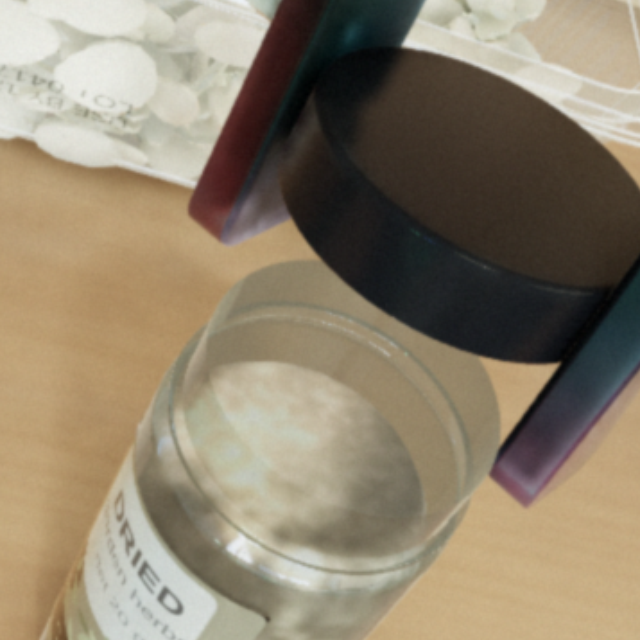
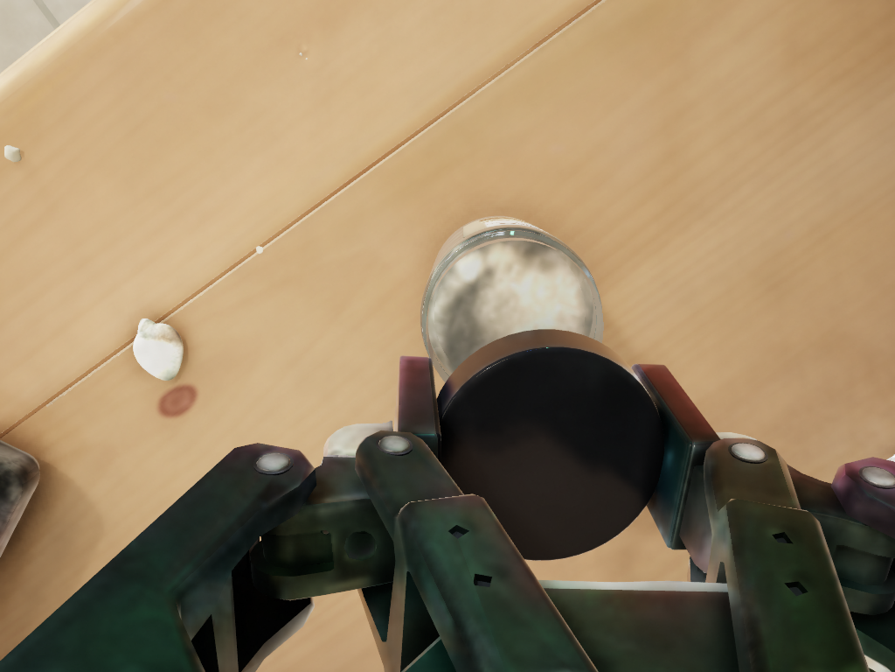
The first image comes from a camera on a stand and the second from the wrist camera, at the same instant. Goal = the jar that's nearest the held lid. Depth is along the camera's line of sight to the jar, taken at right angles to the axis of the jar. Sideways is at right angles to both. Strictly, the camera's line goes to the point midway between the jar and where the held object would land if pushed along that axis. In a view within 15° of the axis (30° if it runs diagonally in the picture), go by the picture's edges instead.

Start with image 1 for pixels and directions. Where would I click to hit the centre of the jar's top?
(358, 380)

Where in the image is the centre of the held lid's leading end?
(449, 232)

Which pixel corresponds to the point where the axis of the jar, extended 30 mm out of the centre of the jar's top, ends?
(481, 191)

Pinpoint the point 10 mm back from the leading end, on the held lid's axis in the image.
(490, 164)

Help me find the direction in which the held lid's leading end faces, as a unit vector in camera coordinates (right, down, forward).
[-0.37, 0.66, 0.65]

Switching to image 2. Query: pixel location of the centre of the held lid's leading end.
(540, 435)

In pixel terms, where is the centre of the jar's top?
(514, 329)

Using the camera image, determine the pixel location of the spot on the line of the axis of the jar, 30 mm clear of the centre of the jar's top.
(527, 361)

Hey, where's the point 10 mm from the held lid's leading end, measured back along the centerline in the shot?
(548, 458)

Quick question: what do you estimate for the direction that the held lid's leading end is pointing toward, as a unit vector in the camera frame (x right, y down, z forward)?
[-0.05, -0.31, 0.95]

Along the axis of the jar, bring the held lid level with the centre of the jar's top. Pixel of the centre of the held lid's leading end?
(535, 421)

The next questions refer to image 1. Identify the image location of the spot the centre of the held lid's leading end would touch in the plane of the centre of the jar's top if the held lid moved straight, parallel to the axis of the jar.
(417, 282)

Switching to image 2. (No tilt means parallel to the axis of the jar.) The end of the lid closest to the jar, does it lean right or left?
It leans left.

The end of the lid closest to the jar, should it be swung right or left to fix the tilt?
It should be swung right.

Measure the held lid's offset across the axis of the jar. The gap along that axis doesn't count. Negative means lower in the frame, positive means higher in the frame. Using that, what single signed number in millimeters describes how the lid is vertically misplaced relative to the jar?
-19 mm

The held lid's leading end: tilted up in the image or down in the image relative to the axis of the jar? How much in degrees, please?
8 deg up
